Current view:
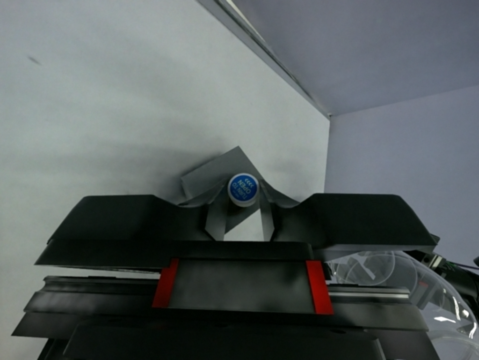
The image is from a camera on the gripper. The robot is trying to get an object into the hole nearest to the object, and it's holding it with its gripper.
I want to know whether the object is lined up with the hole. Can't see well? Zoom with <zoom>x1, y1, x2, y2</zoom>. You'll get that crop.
<zoom>170, 150, 270, 250</zoom>
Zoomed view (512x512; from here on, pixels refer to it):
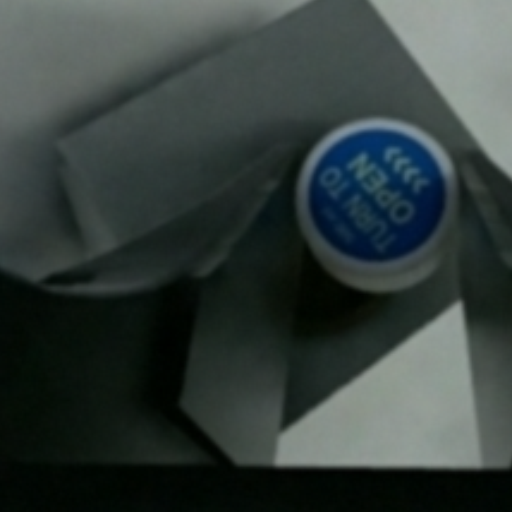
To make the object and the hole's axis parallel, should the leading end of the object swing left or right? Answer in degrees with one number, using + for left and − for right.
11
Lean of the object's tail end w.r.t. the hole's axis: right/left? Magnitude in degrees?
Left, 11 deg
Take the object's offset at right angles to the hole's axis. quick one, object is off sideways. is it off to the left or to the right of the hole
to the right
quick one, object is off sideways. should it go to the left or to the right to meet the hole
to the left
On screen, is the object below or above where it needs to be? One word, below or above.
above
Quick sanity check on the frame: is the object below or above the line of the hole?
Above
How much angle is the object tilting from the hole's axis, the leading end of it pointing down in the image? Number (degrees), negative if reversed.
1
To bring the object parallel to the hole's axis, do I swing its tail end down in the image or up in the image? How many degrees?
Down, 1 deg
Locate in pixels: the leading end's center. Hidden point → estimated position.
(380, 215)
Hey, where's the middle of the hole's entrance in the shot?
(316, 242)
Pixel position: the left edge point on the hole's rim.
(239, 241)
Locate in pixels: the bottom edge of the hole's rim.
(314, 320)
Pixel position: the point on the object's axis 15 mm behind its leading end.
(376, 194)
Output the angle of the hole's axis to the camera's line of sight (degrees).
12 deg
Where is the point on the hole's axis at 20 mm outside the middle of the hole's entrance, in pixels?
(322, 221)
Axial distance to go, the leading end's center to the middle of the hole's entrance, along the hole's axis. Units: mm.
Can't tell exactly from nearly end-on: probably 10 to 27 mm. A side view would help.
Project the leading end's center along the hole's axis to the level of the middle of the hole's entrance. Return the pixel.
(367, 235)
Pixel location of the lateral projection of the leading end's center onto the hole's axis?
(322, 223)
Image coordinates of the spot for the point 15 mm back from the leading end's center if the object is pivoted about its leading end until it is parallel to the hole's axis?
(392, 195)
